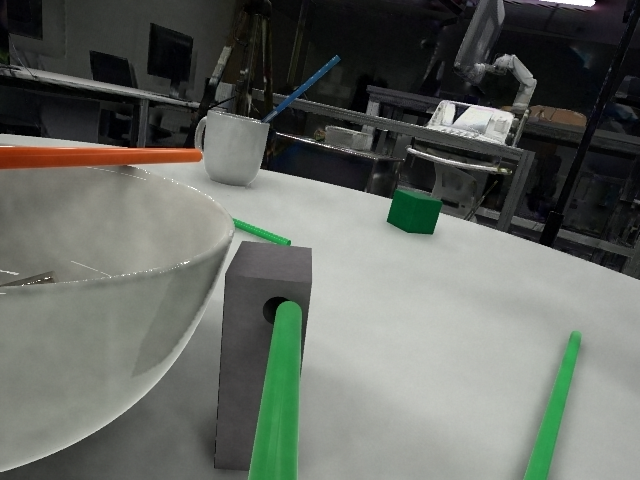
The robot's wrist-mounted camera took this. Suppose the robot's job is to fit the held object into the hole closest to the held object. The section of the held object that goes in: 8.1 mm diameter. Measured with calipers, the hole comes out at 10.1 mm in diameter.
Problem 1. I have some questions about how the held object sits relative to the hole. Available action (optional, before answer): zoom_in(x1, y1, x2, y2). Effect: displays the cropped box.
zoom_in(220, 260, 320, 360)
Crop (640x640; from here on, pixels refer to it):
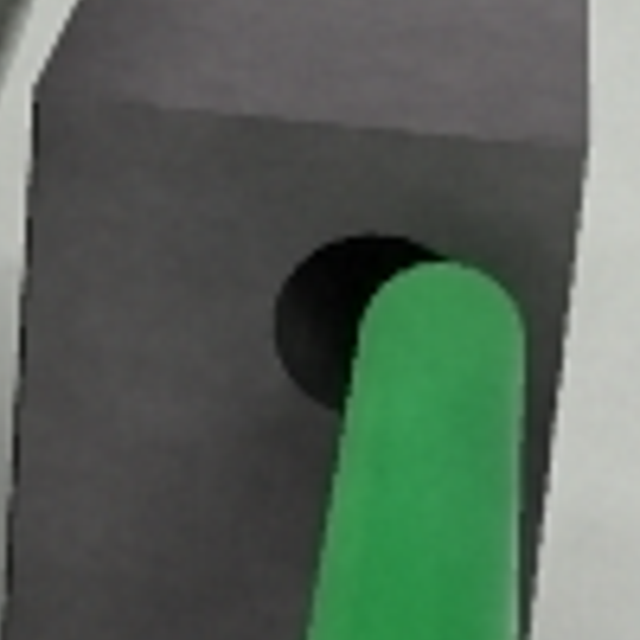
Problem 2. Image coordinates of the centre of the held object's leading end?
(441, 338)
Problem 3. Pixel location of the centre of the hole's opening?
(375, 328)
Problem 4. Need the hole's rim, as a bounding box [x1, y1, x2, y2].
[272, 233, 478, 420]
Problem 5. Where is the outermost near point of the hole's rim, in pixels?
(387, 234)
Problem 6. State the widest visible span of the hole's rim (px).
206 px
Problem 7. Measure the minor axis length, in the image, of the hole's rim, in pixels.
185 px
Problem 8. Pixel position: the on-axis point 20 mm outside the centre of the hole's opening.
(342, 540)
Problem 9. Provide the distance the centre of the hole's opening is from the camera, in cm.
13.7 cm
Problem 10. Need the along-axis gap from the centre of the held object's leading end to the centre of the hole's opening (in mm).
0.5 mm
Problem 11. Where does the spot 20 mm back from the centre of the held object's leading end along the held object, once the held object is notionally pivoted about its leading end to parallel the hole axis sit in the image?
(419, 553)
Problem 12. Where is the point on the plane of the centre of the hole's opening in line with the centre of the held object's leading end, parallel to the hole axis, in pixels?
(442, 333)
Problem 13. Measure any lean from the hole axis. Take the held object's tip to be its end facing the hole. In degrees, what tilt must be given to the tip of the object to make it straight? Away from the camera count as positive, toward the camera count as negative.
-3°
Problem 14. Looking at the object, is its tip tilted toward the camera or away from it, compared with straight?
away
